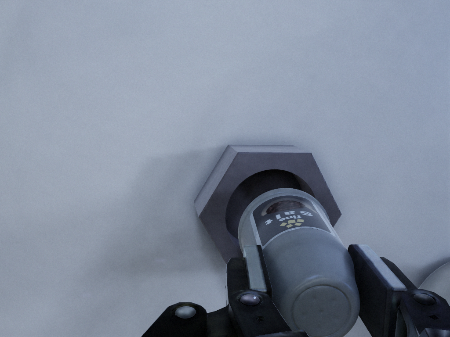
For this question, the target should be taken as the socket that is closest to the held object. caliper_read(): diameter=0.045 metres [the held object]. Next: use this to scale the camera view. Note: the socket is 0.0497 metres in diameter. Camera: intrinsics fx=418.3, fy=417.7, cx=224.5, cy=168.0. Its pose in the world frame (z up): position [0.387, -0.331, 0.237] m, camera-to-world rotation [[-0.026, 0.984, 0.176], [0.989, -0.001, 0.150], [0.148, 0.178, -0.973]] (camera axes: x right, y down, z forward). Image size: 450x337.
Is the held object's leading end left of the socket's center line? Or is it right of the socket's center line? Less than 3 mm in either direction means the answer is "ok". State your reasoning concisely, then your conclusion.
Leading end at (283, 230), socket at (272, 215)
Gap along the axis ≈ 13.5 mm
Pushed straight in, it lands at (275, 222)
Its miss has a component of 3.8 px right
Scale that way ≈ 1.86 px/mm
Offset = 3.8 / 1.86 = 2.0 mm
Answer: ok
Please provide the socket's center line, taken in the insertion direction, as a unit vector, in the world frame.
[0.00, 0.00, -1.00]
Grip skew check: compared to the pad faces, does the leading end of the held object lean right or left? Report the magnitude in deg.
0 deg
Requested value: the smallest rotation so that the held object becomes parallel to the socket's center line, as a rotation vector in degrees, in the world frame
[-6, -3, 0]
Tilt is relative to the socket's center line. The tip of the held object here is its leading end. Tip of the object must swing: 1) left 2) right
1
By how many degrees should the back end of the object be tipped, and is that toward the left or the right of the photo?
6°, toward the right.
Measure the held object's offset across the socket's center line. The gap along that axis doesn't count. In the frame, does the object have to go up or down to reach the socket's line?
It has to go up in the frame.
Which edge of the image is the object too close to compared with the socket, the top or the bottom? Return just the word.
bottom
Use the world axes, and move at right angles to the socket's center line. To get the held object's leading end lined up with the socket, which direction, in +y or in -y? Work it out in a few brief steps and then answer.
Move right ≈ -2.1 mm, along [-0.03, 1.00, 0.00]
Move down in the image ≈ -3.7 mm, along [1.00, 0.03, 0.00]
y: -2.1 × 1.0 + -3.7 × 0.03 = -2.2 mm
Answer: -y
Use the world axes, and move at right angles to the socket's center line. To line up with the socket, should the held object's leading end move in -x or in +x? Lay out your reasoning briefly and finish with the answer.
Move right ≈ -2.1 mm, along [-0.03, 1.00, 0.00]
Move down in the image ≈ -3.7 mm, along [1.00, 0.03, 0.00]
x: -2.1 × -0.03 + -3.7 × 1.0 = -3.6 mm
Answer: -x
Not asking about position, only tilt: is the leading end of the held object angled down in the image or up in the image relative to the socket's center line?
up
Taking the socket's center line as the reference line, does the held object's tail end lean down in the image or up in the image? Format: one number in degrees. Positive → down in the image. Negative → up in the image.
3
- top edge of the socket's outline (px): (273, 169)
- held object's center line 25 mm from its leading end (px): (293, 252)
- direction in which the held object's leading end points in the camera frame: [-0.04, -0.23, 0.97]
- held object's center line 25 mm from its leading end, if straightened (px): (299, 249)
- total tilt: 7 deg
